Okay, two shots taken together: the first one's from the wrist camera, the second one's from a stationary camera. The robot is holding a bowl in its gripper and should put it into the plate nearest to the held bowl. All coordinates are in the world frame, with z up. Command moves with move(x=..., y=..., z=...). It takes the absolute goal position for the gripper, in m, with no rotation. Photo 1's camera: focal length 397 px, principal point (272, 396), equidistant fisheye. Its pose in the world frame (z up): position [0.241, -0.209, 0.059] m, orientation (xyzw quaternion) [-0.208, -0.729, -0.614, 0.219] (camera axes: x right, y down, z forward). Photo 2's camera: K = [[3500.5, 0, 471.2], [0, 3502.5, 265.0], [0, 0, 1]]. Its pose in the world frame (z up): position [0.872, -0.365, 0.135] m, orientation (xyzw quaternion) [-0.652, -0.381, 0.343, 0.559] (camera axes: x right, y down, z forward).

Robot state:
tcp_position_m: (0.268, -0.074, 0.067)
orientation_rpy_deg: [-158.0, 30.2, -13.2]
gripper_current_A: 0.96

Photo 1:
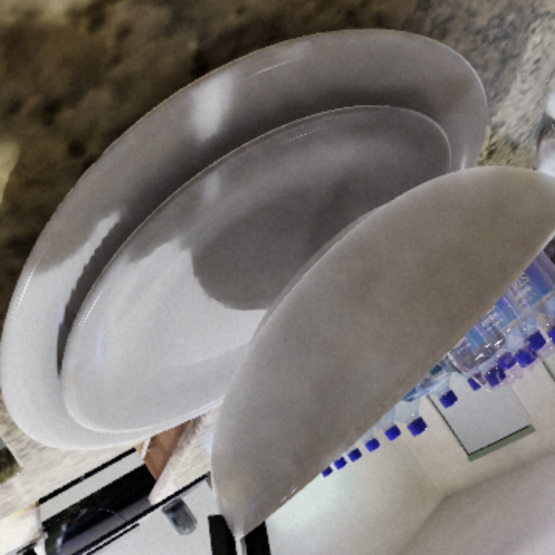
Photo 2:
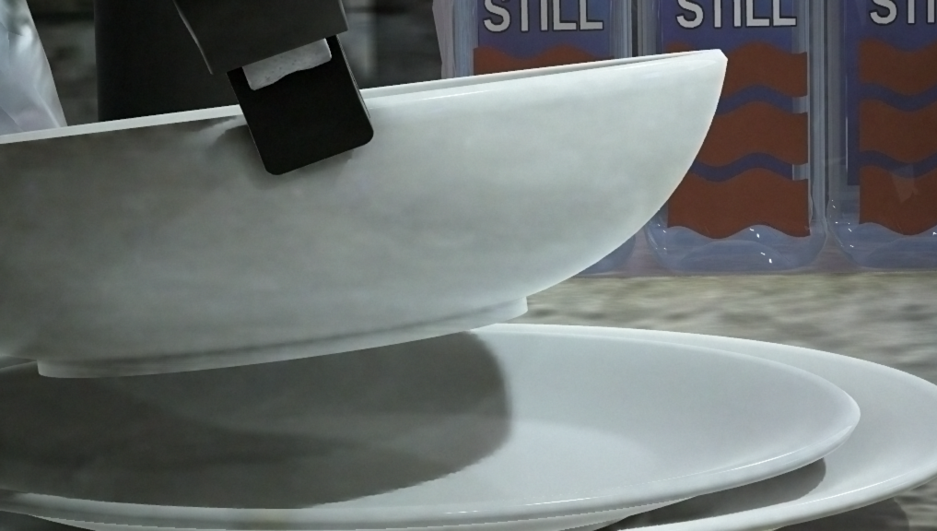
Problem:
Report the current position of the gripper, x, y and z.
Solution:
(0.268, -0.074, 0.067)
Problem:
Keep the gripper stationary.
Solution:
move(x=0.268, y=-0.074, z=0.067)
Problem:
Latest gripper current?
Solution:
0.96 A
